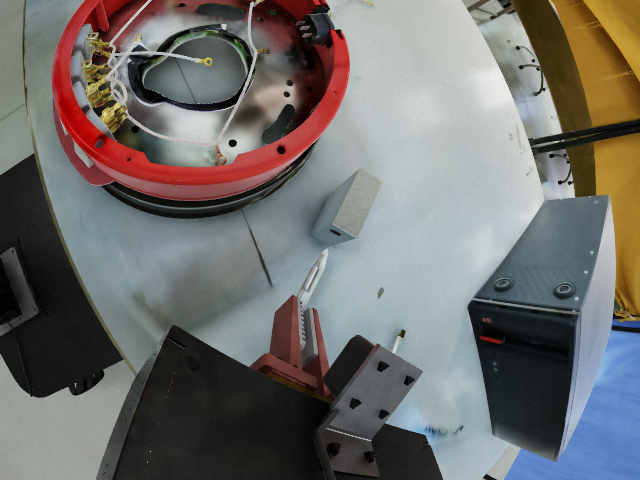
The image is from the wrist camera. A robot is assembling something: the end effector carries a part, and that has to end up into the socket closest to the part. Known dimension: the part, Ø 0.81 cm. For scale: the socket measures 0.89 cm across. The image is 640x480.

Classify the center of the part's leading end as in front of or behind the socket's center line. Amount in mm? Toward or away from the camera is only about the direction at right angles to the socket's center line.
Hard to tell from this view: probably between 8.0 mm in front and 4.0 mm behind. A closer look or another angle would help.
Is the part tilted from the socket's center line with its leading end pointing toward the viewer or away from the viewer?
Away
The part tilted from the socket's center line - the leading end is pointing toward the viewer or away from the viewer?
Away
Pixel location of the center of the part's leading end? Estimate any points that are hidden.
(327, 248)
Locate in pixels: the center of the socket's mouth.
(335, 232)
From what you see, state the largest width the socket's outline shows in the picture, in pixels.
13 px
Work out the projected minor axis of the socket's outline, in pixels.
3 px
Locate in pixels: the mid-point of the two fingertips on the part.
(295, 312)
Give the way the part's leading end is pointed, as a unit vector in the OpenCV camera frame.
[0.43, -0.81, 0.41]
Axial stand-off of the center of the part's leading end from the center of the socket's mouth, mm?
13.2 mm
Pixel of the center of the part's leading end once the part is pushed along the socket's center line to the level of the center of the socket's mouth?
(335, 232)
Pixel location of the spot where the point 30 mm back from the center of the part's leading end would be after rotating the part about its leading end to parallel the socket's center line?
(308, 287)
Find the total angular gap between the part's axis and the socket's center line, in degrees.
11°
